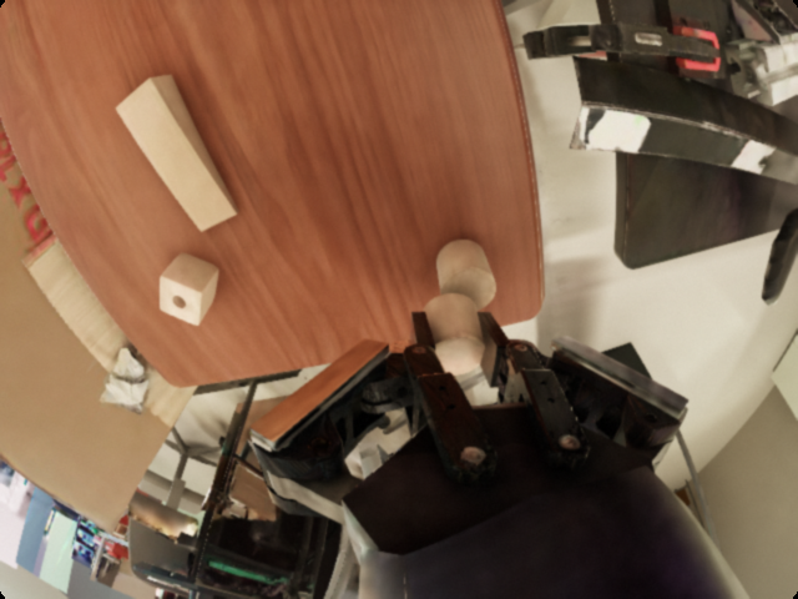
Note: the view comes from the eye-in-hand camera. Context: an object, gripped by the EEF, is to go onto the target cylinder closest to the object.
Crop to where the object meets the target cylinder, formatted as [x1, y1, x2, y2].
[350, 200, 530, 380]
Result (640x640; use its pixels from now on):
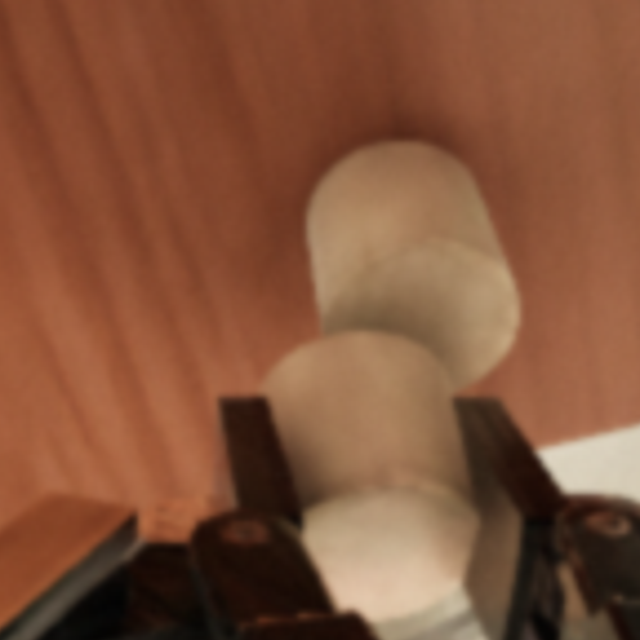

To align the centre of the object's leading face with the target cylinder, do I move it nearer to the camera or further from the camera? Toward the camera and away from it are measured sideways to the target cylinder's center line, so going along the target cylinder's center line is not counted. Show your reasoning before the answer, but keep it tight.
Leading end at (351, 403), target cylinder at (422, 326)
Gap along the axis ≈ 3.2 mm
Pushed straight on, it lands at (349, 390)
Its miss has a component of 45.5 px further from the camera
Scale that way ≈ 5.3 px/mm
Offset = 45.5 / 5.3 = 8.6 mm
=> Nearer

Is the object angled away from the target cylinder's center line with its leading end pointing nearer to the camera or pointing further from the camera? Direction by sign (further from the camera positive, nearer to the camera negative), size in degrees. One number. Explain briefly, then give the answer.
Leading end at (351, 403)
20 mm back along its center line: (370, 506)
If it were straight, that would be at (368, 499)
The difference has a component of 7.6 px further from the camera
At about 5.16 px/mm, that's 7.6 / 5.16 = 1.5 mm
Its rear end leans asin(1.5 / 20) = 4° that way, so its leading end points nearer to the camera
=> -4

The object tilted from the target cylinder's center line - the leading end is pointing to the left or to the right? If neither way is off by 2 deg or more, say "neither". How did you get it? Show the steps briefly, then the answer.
Leading end at (351, 403)
20 mm back along its center line: (370, 506)
If it were straight, that would be at (368, 499)
The difference has a component of 0.2 px to the right
At about 7.44 px/mm, that's 0.2 / 7.44 = 0.0 mm
Its rear end leans asin(0.0 / 20) = 0° that way
=> neither

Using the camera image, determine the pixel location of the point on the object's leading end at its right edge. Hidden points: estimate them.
(448, 381)

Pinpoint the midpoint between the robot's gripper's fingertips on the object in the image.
(354, 457)

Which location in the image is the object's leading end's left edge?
(255, 425)

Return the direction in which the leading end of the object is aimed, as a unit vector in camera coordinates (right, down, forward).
[-0.03, -0.67, 0.75]

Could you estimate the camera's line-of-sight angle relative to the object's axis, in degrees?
45 deg

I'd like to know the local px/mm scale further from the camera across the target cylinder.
5.5
